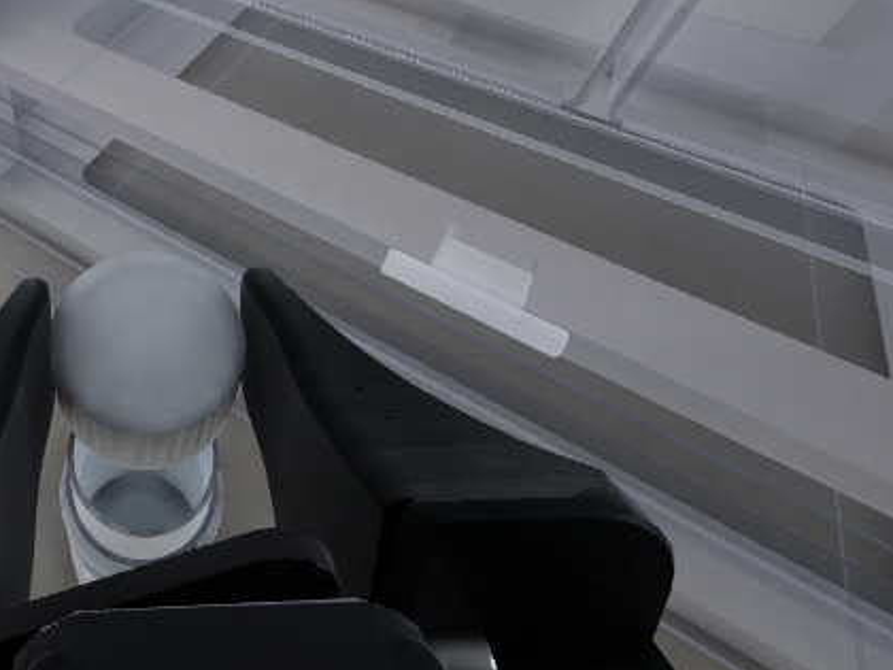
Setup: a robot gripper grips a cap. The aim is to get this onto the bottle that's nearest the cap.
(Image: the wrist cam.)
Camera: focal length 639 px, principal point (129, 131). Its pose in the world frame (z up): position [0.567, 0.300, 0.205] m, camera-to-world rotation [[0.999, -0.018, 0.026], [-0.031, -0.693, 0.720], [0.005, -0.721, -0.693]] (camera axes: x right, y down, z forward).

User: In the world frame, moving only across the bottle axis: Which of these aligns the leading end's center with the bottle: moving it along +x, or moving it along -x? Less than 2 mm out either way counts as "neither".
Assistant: neither

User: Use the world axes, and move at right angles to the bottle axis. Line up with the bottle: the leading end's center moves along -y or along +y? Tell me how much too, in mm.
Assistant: -y, 9.7 mm

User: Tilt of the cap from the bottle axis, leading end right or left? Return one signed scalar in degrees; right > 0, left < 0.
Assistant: 0.0

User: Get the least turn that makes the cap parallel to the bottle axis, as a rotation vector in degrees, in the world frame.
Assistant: [-1, 0, 0]

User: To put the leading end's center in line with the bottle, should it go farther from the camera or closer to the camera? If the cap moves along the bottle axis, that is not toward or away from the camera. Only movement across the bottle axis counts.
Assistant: closer

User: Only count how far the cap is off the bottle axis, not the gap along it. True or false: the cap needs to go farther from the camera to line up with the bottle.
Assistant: False

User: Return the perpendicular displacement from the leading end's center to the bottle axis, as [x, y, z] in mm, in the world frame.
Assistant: [-0.6, -9.7, 0.0]
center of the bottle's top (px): (143, 450)
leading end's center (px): (145, 375)
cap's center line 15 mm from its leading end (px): (147, 339)
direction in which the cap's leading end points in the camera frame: [0.00, 0.71, 0.70]
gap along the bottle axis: 12.6 mm
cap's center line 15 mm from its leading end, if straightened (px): (147, 338)
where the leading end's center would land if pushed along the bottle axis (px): (144, 402)
